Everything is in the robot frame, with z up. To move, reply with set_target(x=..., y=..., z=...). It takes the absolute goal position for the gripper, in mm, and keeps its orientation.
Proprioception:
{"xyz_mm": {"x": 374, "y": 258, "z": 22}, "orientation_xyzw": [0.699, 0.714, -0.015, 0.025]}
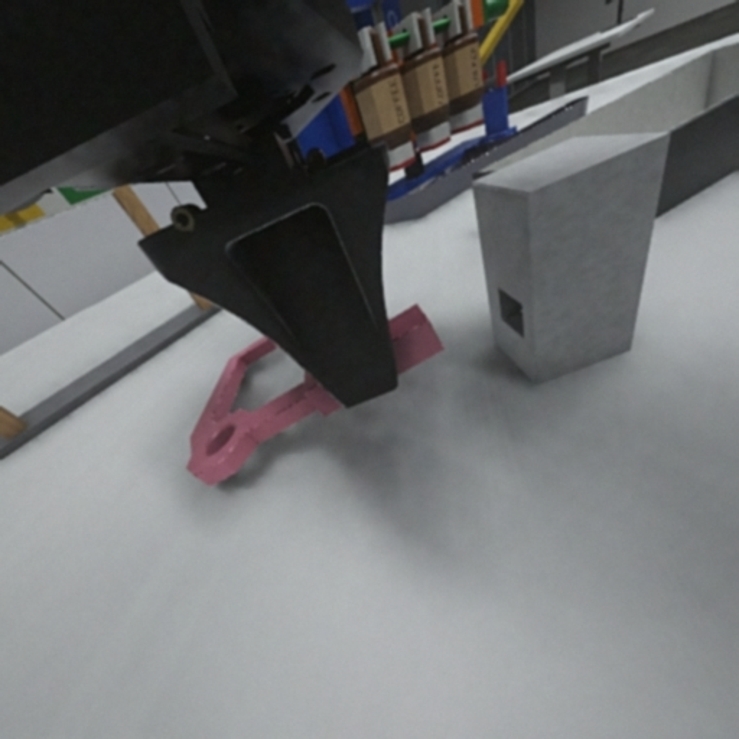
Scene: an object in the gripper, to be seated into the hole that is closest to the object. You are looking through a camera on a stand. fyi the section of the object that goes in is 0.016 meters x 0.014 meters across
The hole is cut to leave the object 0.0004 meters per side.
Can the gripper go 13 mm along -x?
set_target(x=361, y=258, z=22)
